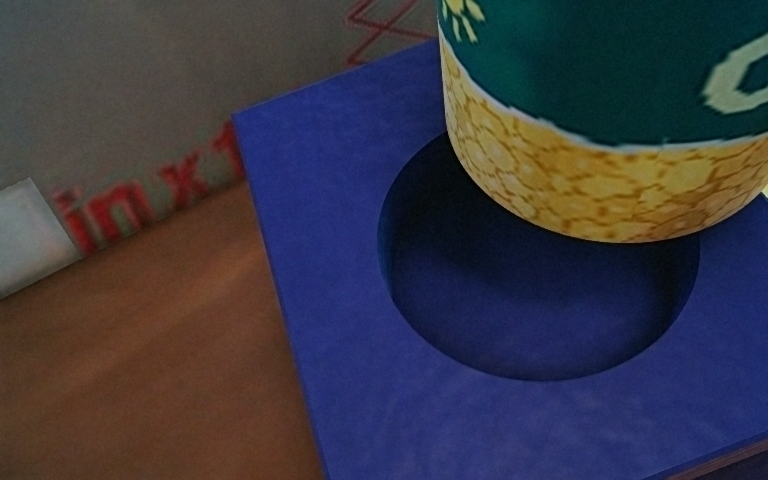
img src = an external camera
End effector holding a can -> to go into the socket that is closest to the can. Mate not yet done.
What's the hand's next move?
Shift the can 11 mm to the left and 21 mm nearer to the camera. Then push it straight in.

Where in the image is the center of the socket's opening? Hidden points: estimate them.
(529, 228)

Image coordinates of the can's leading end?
(606, 104)

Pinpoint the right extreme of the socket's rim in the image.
(700, 251)

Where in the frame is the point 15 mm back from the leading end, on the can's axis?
(621, 48)

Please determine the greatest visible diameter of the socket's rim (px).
323

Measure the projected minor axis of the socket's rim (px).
272

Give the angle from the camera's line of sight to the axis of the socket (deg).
31

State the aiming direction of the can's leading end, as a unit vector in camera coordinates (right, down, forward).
[0.15, 0.48, 0.87]

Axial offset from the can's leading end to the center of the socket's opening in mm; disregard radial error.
16 mm

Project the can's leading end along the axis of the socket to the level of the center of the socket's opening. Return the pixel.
(595, 154)

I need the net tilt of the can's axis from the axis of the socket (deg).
2
